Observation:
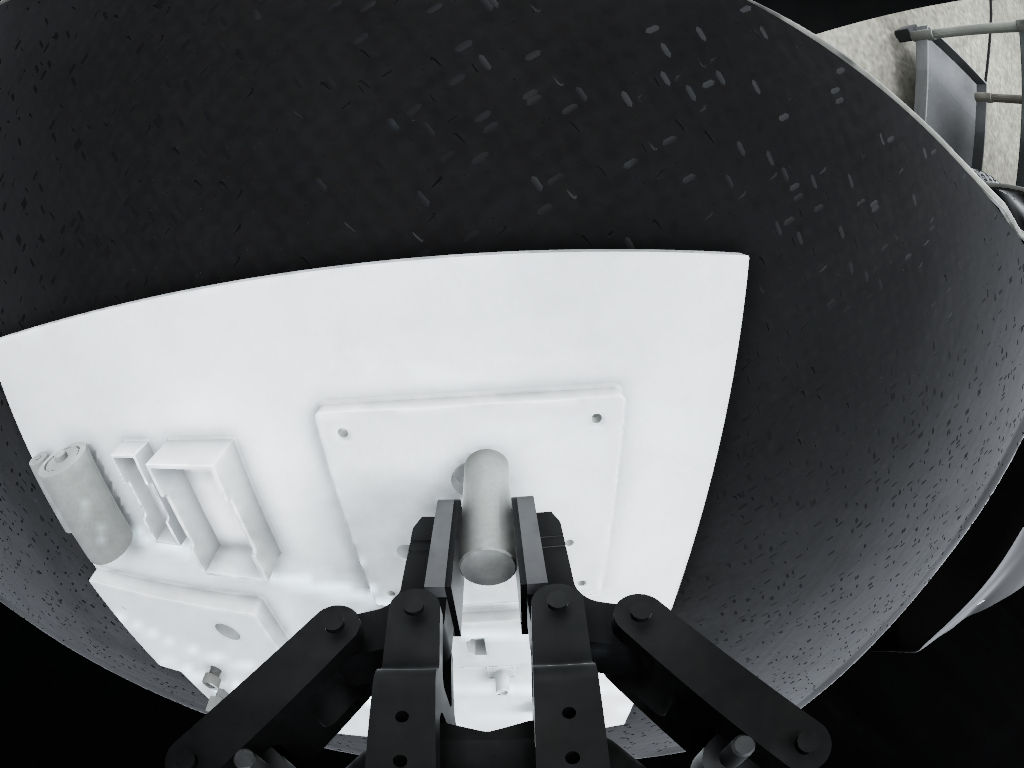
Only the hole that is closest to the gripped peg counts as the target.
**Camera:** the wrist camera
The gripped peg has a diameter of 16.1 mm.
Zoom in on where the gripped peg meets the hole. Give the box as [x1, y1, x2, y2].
[360, 420, 590, 650]
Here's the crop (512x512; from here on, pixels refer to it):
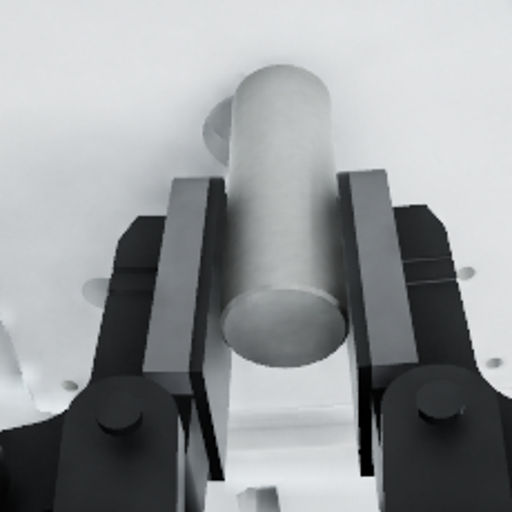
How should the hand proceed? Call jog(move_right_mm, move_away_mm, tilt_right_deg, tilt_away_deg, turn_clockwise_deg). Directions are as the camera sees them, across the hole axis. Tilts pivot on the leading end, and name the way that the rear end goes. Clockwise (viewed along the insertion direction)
jog(-4.6, 6.8, 1, 1, 0)
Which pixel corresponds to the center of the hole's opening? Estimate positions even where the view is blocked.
(254, 134)
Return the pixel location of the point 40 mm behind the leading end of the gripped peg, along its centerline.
(283, 277)
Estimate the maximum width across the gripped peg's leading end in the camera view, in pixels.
98 px
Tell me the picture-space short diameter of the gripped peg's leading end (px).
80 px
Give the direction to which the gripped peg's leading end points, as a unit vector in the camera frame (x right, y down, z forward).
[-0.05, -0.41, 0.91]
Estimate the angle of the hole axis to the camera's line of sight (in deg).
38°
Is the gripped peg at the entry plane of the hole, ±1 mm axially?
Yes
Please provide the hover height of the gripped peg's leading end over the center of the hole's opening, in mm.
0.6 mm
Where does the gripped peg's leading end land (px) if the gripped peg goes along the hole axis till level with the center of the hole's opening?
(282, 101)
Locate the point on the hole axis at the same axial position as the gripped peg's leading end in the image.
(254, 137)
